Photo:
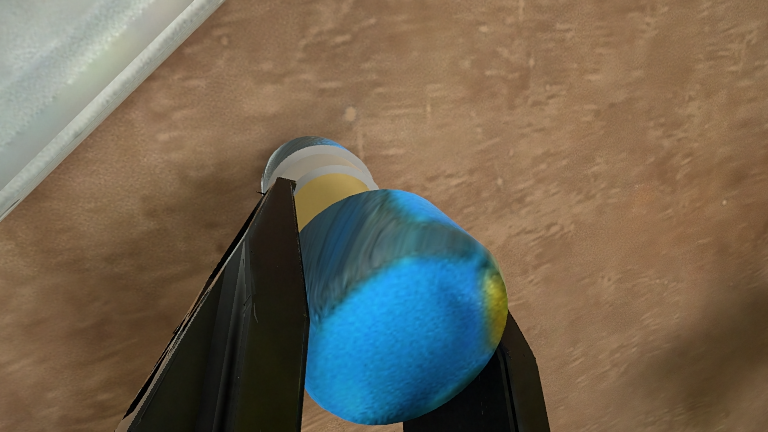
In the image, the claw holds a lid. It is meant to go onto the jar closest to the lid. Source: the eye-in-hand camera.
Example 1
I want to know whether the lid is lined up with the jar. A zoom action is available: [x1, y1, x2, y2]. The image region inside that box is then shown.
[210, 120, 500, 410]
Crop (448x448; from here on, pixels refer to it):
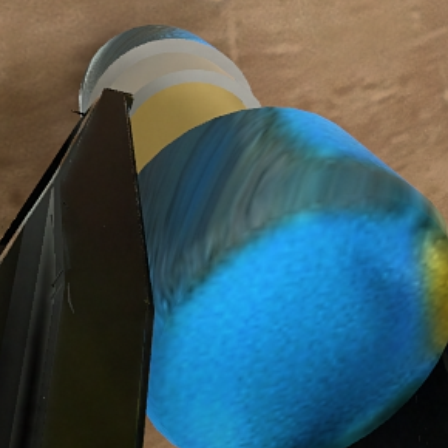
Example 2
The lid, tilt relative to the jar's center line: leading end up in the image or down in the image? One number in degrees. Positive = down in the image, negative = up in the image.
-7
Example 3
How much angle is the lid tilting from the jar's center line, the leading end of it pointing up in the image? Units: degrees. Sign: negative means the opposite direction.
7
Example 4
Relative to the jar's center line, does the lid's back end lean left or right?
right
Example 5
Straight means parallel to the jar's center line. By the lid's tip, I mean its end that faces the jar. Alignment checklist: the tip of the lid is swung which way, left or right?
left
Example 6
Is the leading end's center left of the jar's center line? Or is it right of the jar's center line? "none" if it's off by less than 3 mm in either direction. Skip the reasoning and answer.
none
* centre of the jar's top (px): (192, 151)
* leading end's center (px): (249, 239)
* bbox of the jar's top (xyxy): [106, 68, 271, 229]
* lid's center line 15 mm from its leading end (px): (302, 319)
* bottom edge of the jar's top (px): (195, 229)
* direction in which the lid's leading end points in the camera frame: [-0.37, -0.40, 0.84]
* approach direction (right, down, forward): [-0.31, -0.29, 0.91]
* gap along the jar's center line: 34.5 mm
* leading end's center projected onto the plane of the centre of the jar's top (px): (189, 151)
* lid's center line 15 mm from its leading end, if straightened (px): (293, 304)
